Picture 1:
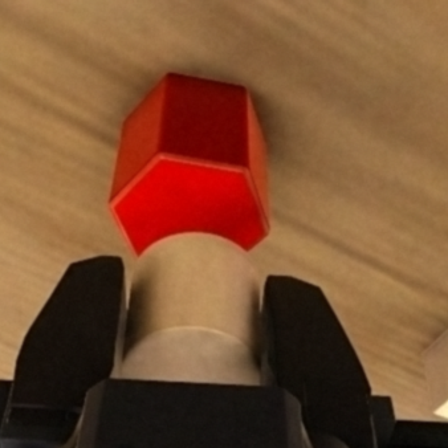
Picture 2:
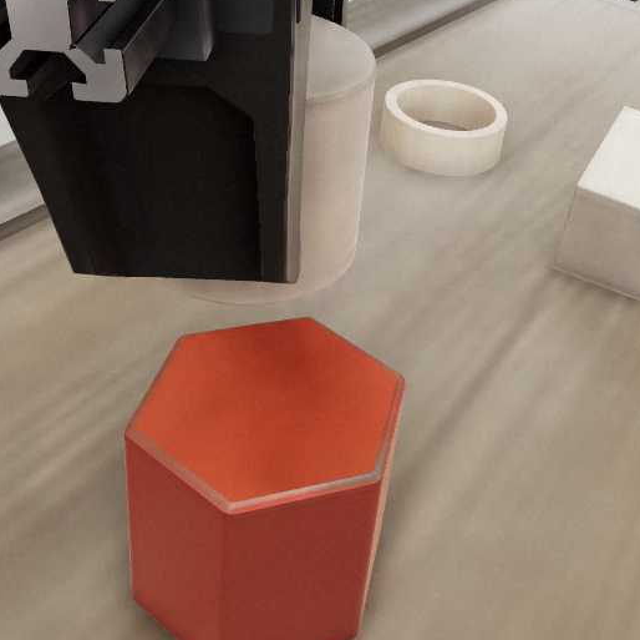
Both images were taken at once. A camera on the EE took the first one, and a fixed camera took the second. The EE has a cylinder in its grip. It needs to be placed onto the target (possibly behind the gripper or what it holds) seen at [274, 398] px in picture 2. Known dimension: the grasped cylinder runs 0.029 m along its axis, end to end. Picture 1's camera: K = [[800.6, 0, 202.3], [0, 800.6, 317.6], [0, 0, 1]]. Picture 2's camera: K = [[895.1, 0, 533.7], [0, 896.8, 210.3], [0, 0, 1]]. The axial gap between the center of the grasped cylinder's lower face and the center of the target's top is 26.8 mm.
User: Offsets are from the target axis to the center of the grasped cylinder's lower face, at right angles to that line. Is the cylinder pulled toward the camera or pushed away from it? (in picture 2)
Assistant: pushed
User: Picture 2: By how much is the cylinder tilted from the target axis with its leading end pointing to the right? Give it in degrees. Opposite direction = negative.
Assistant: 1
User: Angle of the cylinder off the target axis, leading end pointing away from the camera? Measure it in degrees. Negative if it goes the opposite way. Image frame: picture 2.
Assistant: 0
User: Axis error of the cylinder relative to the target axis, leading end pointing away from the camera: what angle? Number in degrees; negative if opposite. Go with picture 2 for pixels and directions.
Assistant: 0
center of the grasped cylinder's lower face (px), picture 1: (195, 279)
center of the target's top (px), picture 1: (190, 220)
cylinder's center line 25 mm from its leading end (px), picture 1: (191, 362)
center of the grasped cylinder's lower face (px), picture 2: (250, 243)
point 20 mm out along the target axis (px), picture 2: (282, 296)
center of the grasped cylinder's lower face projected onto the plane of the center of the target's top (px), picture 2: (242, 385)
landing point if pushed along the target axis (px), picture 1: (200, 205)
